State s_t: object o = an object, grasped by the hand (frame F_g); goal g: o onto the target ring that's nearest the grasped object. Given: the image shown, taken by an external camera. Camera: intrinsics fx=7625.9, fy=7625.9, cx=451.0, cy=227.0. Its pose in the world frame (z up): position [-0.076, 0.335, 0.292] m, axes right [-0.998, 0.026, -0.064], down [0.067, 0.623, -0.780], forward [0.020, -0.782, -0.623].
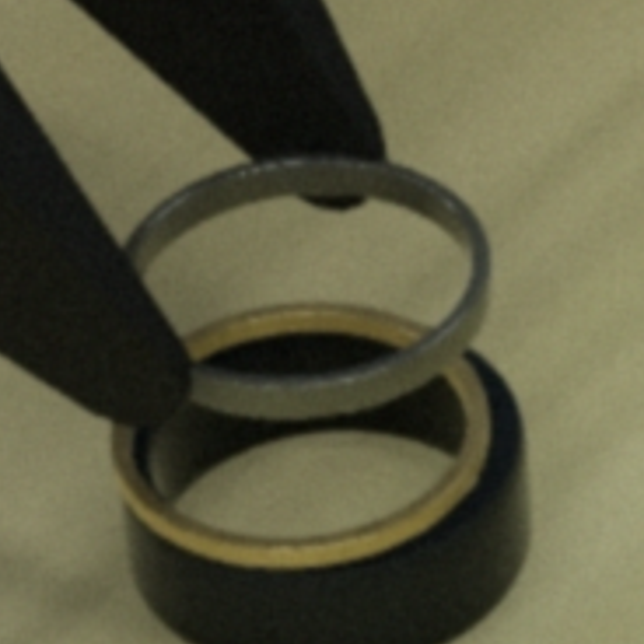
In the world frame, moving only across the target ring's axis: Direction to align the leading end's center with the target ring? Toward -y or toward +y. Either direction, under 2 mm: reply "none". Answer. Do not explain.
none

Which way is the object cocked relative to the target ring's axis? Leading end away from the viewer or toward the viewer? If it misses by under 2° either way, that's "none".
none

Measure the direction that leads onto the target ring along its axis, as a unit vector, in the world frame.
[0.00, 0.00, -1.00]

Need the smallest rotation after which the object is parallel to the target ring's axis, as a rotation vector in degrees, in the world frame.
[-1, 0, 0]

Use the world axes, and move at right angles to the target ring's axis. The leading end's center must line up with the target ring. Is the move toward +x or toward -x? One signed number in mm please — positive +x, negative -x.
1.0

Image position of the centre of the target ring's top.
[298, 420]

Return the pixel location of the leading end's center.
[305, 300]

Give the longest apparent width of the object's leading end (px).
378 px

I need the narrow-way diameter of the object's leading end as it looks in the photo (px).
233 px

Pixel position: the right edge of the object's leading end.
[493, 281]

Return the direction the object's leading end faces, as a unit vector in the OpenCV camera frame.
[0.07, 0.79, 0.61]

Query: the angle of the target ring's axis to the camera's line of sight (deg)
50°

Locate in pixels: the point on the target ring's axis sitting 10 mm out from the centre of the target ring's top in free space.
[284, 282]

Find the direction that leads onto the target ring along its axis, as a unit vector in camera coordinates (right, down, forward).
[0.06, 0.78, 0.62]
